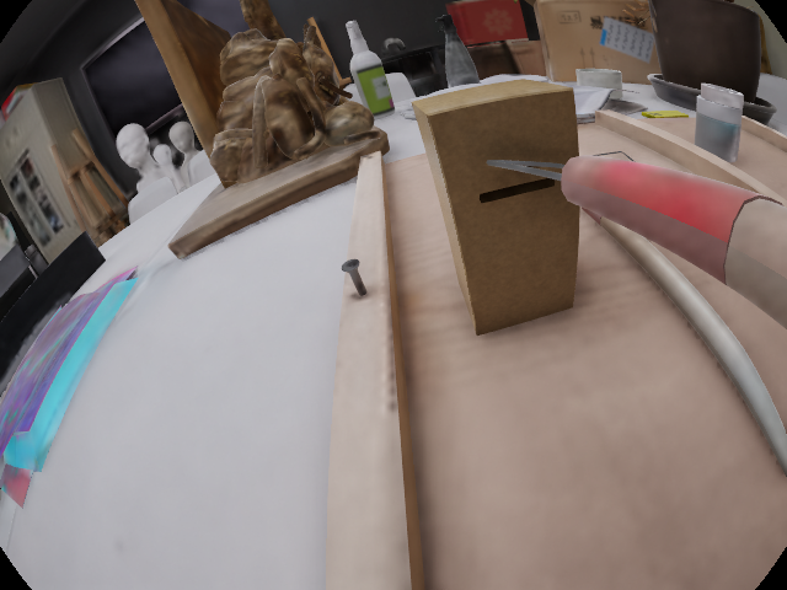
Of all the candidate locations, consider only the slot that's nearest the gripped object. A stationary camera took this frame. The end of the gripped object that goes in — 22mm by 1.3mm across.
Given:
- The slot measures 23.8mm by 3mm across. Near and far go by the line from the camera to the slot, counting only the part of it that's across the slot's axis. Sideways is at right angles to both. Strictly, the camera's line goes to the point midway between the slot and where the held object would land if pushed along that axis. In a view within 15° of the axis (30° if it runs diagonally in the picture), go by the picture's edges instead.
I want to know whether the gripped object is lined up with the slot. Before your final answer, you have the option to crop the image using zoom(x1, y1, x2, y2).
zoom(400, 50, 740, 390)
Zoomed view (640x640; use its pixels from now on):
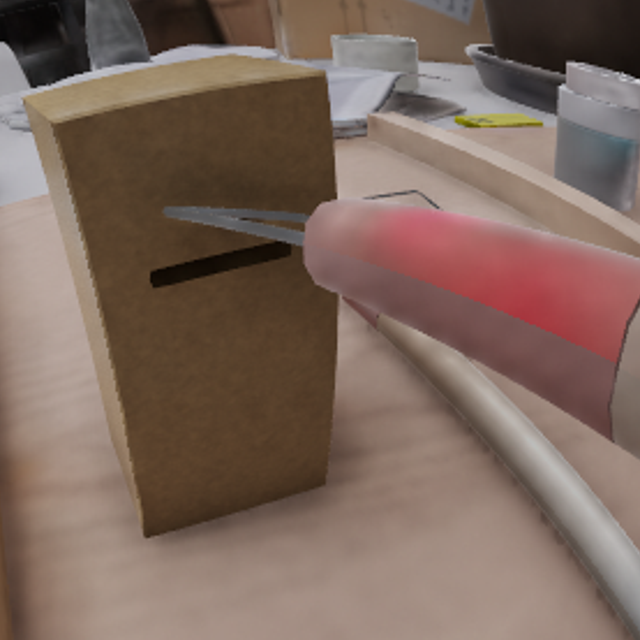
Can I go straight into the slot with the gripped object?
Not yet. Swing the gripped object's rear end 9° toward the bottom of the picture and 10° away from the viewer, pivoting on its leading end. Twist it 14° anticlockwise, as seen from its rear end. Shift the gripped object 0.0065 m toward the bottom of the picture and 0.0058 m away from the viewer. Then slide it straight in.
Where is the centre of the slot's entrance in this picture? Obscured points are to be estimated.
(223, 262)
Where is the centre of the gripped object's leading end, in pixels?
(231, 212)
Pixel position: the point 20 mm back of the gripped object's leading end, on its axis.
(296, 227)
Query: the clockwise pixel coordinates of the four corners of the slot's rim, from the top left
(148, 271), (291, 238), (292, 255), (151, 289)
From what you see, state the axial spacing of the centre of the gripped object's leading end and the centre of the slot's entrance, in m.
0.0026 m
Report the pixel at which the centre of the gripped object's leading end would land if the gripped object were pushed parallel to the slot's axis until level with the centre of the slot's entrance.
(224, 207)
